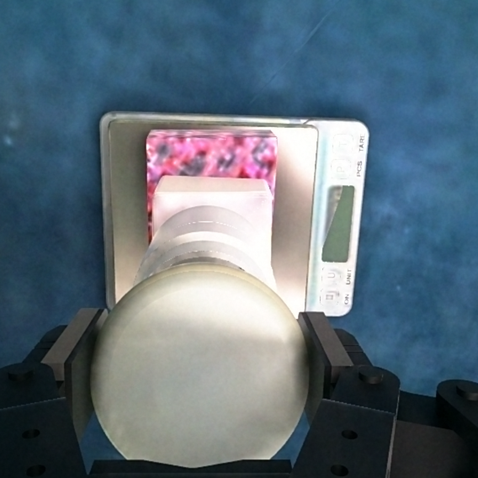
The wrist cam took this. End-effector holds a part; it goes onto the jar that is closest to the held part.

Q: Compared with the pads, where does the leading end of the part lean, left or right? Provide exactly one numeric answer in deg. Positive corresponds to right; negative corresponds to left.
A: 0
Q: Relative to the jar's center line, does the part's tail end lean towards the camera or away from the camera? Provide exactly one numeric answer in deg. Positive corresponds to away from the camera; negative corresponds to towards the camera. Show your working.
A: If it were straight, the part would be seen about 32° from end-on
It's seen about 14° from end-on
Its tail end leans 32 - 14 = 18° towards the camera, so its leading end points away from the camera
=> -18
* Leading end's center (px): (201, 364)
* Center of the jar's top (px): (204, 315)
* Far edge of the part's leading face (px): (195, 468)
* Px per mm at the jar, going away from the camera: 2.8
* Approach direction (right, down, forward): [-0.05, -0.27, 0.96]
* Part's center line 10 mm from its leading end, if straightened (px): (200, 386)
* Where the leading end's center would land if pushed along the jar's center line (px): (204, 316)
